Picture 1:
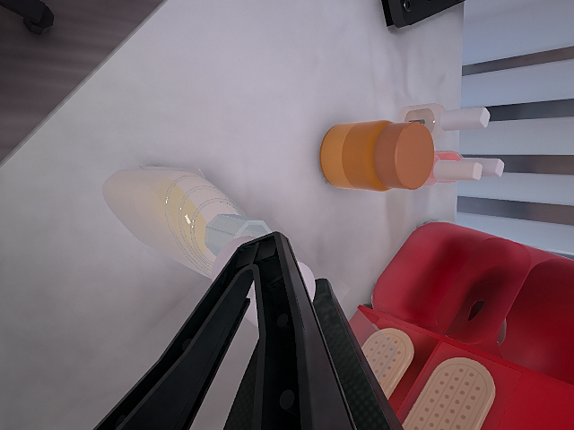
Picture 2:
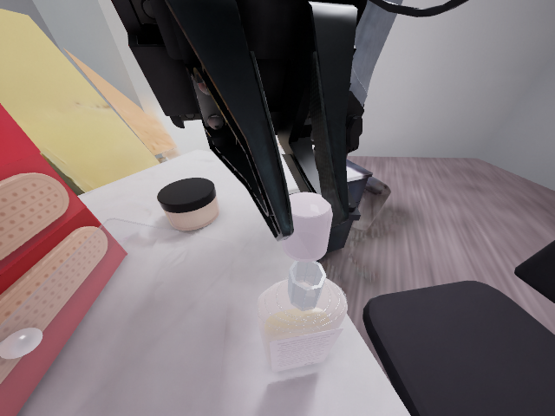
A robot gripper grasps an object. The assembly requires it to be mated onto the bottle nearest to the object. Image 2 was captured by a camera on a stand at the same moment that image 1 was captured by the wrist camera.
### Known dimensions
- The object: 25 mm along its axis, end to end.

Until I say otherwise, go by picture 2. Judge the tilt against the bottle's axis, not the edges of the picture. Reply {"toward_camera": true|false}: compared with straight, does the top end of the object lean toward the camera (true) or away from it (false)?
{"toward_camera": false}

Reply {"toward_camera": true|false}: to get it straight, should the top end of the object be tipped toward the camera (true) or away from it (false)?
{"toward_camera": true}

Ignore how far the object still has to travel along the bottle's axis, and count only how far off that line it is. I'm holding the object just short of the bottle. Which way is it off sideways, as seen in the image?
Left.

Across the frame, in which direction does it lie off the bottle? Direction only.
left

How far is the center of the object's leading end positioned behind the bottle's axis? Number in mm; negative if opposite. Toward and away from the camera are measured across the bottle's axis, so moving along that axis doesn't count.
9.7

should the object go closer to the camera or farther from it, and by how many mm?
closer to the camera, 9.7 mm

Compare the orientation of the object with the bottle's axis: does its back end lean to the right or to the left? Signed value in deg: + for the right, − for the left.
-4

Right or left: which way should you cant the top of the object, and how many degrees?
Right, 4 degrees
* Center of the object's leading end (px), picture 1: (243, 269)
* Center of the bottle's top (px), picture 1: (253, 243)
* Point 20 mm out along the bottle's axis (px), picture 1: (292, 255)
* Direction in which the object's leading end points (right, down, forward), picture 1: [-0.58, -0.20, 0.79]
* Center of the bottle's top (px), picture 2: (307, 272)
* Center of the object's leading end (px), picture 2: (304, 244)
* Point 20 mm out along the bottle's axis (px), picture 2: (312, 242)
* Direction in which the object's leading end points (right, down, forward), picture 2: [0.05, 0.84, 0.53]
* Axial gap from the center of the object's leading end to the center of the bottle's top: 7.1 mm
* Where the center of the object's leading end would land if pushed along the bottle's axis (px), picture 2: (302, 254)
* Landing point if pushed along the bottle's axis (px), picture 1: (231, 264)

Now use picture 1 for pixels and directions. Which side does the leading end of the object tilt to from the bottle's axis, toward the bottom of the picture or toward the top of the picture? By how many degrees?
5° up

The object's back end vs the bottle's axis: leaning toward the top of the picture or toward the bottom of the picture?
Down

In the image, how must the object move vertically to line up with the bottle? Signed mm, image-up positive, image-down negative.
+8.7 mm
